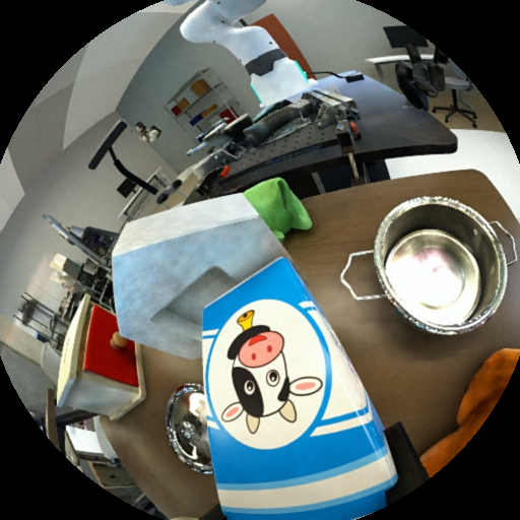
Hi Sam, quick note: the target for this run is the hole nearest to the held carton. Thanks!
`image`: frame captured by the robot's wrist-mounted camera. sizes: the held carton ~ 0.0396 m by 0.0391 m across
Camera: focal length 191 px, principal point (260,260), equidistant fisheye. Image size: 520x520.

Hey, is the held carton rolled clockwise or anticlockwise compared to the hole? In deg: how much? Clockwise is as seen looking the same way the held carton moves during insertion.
Clockwise, 1°

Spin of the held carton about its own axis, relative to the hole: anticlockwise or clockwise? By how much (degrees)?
Clockwise, 1°

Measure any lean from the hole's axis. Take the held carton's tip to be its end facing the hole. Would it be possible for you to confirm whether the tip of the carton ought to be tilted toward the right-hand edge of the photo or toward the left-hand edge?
It ought to be tilted toward the left-hand edge.

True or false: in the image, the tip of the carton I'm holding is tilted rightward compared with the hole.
True

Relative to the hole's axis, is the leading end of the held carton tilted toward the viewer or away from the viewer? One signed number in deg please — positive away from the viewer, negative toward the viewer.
7

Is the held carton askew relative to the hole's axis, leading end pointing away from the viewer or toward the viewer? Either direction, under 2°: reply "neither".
Away
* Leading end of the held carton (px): (265,307)
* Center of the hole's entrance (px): (211,314)
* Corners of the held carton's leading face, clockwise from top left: (201,306), (282,252), (318,304), (253,341)
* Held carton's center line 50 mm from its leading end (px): (303,424)
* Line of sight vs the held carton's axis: 49°
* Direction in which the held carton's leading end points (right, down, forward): [-0.20, -0.54, 0.82]
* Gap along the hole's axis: 4 mm
